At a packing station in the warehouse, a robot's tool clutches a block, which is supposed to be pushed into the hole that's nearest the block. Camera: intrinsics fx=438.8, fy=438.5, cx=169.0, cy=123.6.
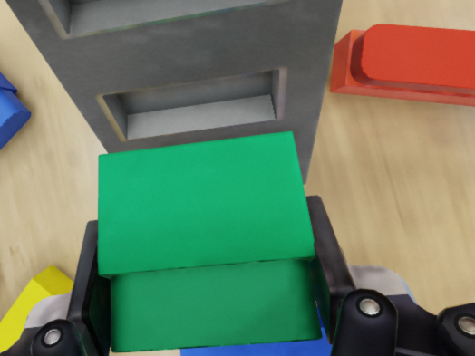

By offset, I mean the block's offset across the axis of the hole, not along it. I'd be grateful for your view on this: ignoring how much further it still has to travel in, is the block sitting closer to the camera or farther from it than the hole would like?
closer

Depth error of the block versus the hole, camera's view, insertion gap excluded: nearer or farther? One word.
nearer

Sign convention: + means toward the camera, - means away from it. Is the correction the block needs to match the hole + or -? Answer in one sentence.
The correction is -.

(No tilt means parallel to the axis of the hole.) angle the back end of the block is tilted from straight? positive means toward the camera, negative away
-6°

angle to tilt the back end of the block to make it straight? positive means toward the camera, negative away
+6°

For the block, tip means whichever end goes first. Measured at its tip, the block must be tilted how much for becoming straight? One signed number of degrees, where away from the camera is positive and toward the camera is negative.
+6°

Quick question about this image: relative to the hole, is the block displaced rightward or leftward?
It's displaced leftward.
